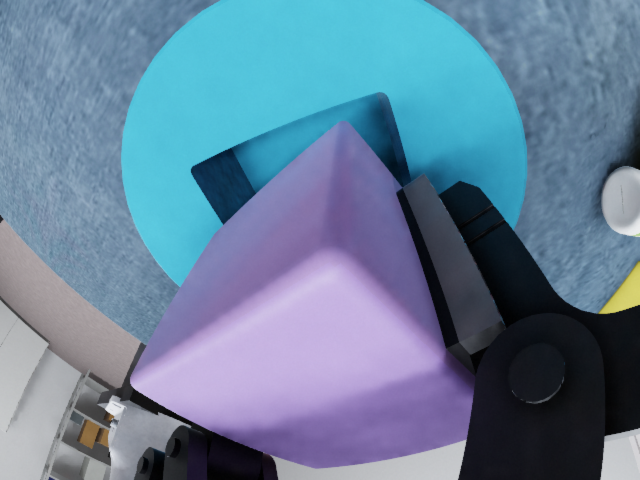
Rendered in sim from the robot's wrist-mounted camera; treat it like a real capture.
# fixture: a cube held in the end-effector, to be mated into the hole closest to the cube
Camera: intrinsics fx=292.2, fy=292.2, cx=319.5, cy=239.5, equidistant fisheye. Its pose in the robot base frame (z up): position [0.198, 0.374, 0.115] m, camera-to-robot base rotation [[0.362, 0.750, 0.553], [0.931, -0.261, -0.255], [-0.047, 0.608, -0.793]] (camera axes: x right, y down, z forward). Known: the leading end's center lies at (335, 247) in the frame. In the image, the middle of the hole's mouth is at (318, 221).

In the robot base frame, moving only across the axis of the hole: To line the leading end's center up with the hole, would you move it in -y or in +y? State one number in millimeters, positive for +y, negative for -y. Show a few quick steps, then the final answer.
Move right ≈ -5.0 mm, along [0.38, 0.92, 0.00]
Move away from the camera ≈ -5.6 mm, along [0.92, -0.38, 0.00]
y: -5.0 × 0.92 + -5.6 × -0.38 = -2.5 mm
Final answer: -2.5

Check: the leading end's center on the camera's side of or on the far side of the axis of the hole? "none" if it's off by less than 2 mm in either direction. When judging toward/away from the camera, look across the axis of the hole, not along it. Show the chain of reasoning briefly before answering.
Leading end at (335, 247), hole at (318, 221)
Gap along the axis ≈ 4.4 mm
Pushed straight in, it lands at (335, 237)
Its miss has a component of 15.8 px away from the camera
Scale that way ≈ 2.84 px/mm
Offset = 15.8 / 2.84 = 5.6 mm
Final answer: far side

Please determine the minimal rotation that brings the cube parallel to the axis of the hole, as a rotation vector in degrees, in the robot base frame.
[-1, 4, 0]

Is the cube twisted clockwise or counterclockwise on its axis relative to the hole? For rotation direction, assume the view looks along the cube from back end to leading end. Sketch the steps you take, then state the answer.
Across its leading end, its midline runs from (276, 286) to (410, 197)
Matched to the hole, that would run from (259, 266) to (422, 224)
So it's rolled about 21° counterclockwise
Final answer: counterclockwise

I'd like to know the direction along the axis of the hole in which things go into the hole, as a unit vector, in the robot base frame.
[0.00, 0.00, -1.00]

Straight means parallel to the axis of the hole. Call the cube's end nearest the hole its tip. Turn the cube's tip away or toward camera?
toward

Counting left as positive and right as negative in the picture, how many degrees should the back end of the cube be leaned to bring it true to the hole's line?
-2°

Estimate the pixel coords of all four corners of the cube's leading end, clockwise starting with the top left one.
(214, 233), (344, 116), (454, 260), (329, 327)

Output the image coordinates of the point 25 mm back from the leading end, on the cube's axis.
(330, 314)

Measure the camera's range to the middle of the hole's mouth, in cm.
8.2 cm

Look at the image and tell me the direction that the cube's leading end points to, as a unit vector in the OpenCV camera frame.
[0.09, -0.56, 0.82]

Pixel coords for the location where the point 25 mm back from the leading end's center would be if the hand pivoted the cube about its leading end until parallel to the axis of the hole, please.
(334, 319)
